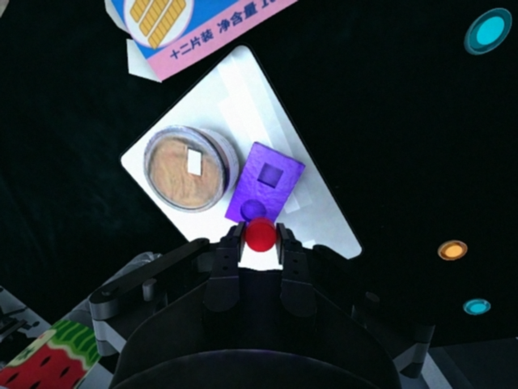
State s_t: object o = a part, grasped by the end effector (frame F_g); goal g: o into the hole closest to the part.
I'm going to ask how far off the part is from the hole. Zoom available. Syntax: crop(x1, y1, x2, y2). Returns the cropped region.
crop(210, 170, 310, 270)
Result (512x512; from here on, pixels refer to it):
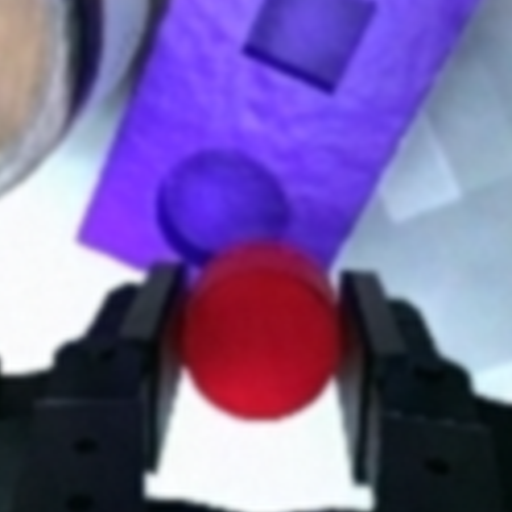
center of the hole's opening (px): (221,213)
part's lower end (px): (262,315)
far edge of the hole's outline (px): (205,270)
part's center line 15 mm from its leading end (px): (260,350)
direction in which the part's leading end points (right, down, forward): [0.03, -0.18, 0.98]
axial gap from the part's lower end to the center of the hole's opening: 37.1 mm
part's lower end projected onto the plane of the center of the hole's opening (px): (279,227)
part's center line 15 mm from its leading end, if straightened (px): (252,362)

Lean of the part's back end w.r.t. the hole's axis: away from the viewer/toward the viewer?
toward

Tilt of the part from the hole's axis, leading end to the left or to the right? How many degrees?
left, 3°

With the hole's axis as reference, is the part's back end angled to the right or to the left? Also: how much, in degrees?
right, 3°

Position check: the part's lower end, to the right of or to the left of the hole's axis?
right
